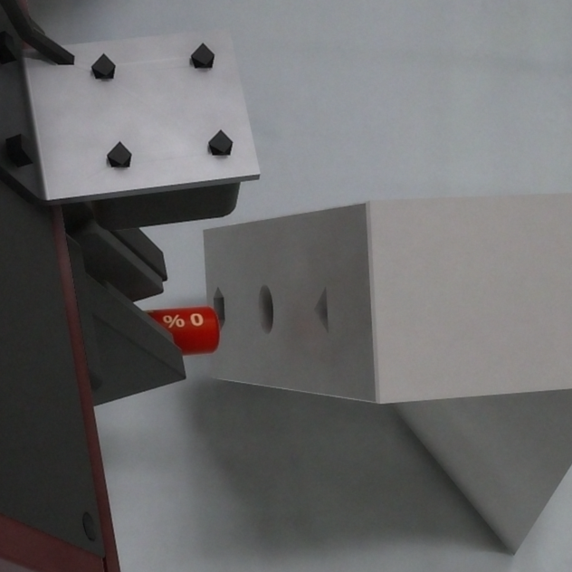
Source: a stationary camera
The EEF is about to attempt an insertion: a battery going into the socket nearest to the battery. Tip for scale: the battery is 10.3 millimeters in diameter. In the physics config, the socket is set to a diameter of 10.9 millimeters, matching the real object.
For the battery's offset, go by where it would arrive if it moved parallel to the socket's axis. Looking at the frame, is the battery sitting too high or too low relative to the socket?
Too low

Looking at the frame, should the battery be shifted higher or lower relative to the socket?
Higher

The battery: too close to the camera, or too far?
Too close
